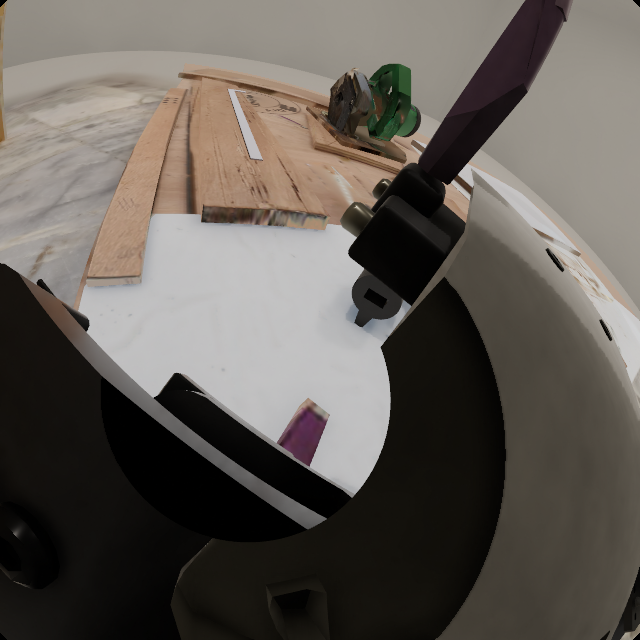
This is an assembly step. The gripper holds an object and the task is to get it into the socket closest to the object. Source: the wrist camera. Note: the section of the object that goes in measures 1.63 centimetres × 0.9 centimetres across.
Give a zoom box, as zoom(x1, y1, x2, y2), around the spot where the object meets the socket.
zoom(250, 250, 520, 520)
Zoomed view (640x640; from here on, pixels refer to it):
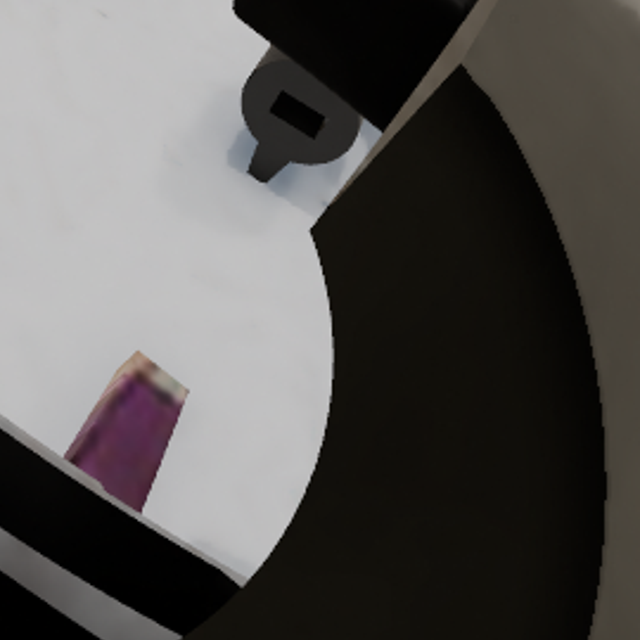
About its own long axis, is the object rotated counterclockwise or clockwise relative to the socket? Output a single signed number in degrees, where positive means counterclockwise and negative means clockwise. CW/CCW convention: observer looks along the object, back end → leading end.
-8
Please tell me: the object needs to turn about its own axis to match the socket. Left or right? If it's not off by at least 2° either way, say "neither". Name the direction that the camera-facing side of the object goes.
Left
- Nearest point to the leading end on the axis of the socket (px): (150, 385)
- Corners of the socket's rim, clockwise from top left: (281, 90), (329, 119), (314, 140), (268, 111)
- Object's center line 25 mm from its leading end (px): (109, 466)
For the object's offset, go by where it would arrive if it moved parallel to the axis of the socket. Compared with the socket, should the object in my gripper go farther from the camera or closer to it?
It should go farther from the camera.
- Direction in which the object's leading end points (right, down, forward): [0.32, -0.46, 0.83]
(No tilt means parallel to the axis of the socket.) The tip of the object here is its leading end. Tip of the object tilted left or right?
Left
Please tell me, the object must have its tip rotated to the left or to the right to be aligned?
To the right.
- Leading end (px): (153, 378)
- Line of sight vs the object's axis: 49°
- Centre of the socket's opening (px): (298, 115)
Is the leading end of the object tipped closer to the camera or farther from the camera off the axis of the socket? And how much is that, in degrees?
Farther, 12°
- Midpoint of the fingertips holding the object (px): (5, 631)
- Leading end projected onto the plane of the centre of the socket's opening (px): (301, 108)
